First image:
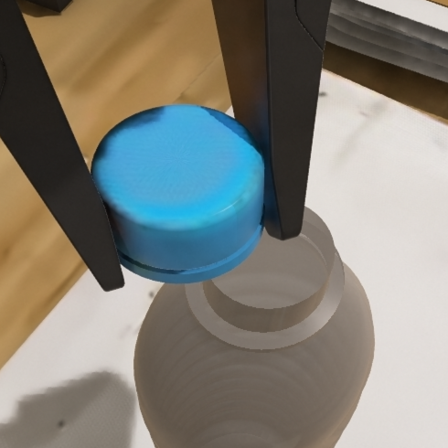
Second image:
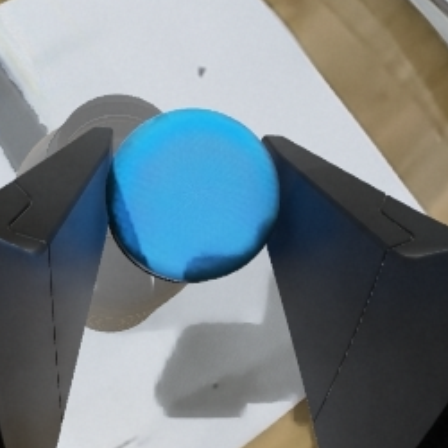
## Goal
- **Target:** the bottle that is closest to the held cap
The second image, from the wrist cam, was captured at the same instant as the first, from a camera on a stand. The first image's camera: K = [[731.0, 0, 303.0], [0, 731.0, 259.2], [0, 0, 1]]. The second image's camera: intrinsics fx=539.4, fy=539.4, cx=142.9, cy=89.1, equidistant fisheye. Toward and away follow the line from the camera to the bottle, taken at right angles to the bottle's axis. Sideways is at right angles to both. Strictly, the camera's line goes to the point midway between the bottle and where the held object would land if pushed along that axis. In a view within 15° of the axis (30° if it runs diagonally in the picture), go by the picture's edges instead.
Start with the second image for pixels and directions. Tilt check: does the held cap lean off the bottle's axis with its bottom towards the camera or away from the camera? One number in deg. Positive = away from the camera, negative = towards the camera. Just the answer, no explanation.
6
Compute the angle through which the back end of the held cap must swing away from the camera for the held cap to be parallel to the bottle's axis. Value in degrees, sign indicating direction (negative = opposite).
6
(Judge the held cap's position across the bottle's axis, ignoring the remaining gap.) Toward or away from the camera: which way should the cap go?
Away from the camera
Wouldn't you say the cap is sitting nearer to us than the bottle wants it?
Yes
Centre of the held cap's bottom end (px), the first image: (183, 217)
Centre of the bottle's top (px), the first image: (269, 250)
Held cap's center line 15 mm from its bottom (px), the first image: (177, 163)
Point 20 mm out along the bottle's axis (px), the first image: (270, 189)
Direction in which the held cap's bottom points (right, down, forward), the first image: [-0.06, 0.60, 0.80]
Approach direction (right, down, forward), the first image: [-0.05, 0.52, 0.86]
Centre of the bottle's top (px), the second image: (119, 150)
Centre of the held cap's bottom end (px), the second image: (185, 204)
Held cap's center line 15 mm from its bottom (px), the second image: (196, 192)
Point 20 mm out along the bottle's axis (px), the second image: (126, 114)
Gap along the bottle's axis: 3 mm
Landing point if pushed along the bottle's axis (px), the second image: (182, 207)
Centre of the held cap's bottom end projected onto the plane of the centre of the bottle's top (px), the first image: (184, 226)
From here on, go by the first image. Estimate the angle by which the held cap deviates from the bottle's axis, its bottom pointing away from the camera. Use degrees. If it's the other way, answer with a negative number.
-6
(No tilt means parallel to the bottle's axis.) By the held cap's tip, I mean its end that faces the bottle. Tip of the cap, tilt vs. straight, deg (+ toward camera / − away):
6°
